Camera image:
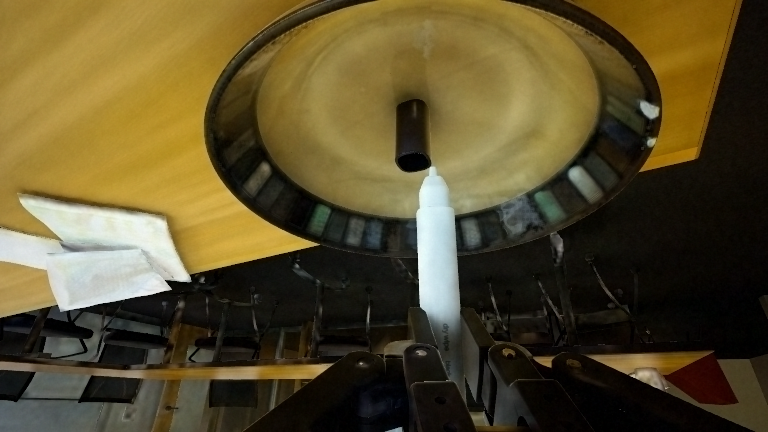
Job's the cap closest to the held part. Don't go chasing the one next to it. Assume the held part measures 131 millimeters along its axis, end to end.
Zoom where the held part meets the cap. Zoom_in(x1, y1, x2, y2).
zoom_in(380, 110, 510, 240)
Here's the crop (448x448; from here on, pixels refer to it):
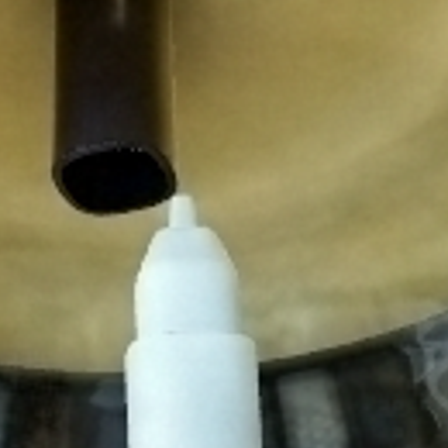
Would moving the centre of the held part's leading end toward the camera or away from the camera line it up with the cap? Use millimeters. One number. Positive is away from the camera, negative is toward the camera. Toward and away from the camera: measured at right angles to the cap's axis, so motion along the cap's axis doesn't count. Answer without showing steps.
-1.3
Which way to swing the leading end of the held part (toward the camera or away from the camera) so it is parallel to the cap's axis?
away
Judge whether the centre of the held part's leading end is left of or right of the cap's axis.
right
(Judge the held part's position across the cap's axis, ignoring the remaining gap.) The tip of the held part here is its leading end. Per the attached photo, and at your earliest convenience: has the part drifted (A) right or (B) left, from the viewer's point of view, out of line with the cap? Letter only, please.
A
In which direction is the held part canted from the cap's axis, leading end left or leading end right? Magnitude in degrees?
0°
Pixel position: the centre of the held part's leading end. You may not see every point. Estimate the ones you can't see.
x=181, y=195
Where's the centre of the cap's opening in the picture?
x=114, y=180
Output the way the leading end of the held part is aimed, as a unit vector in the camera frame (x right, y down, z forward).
[0.00, -0.94, 0.34]
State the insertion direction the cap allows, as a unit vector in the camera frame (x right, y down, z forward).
[0.02, -0.89, 0.45]
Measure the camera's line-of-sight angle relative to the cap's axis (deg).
55°
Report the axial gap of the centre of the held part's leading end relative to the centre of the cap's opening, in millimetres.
2.5 mm
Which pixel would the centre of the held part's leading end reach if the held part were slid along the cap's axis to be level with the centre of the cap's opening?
x=181, y=182
